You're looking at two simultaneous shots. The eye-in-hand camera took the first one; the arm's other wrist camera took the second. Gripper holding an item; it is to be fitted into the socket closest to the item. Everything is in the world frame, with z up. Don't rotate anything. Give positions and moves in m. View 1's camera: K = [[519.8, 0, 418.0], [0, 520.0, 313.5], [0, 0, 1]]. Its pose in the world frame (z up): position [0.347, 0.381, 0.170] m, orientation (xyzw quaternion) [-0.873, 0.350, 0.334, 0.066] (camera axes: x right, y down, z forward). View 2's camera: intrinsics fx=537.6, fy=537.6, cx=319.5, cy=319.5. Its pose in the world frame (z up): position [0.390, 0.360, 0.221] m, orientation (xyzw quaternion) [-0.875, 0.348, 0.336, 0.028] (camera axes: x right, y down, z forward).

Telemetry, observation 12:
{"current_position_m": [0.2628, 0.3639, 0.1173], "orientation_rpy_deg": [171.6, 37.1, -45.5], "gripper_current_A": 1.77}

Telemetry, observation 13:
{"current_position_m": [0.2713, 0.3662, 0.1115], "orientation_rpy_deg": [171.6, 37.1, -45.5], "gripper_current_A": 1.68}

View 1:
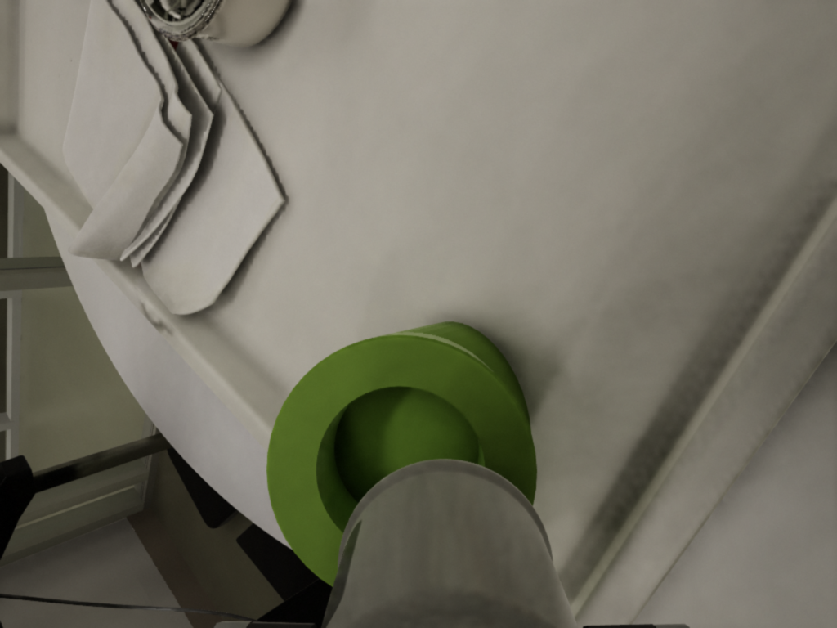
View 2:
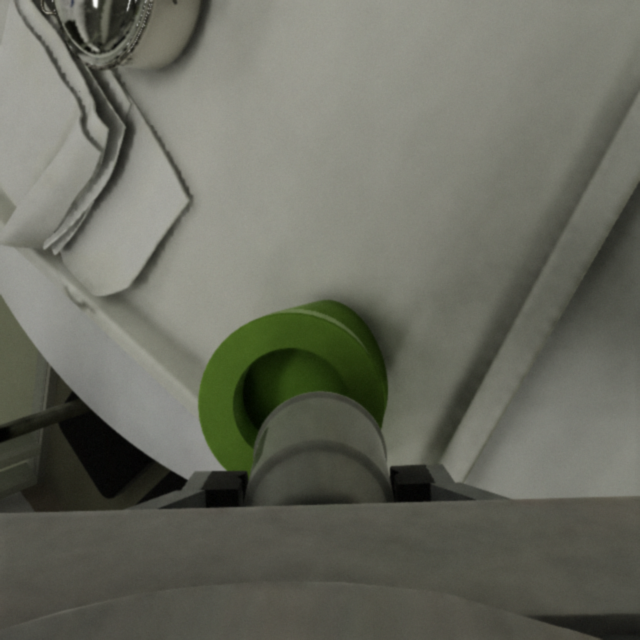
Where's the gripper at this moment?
[0.2713, 0.3662, 0.1115]
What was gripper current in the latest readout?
1.68 A
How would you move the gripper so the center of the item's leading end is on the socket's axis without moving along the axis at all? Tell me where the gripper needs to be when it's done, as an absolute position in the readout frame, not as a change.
[0.2720, 0.3818, 0.1172]
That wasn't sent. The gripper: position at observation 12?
[0.2628, 0.3639, 0.1173]
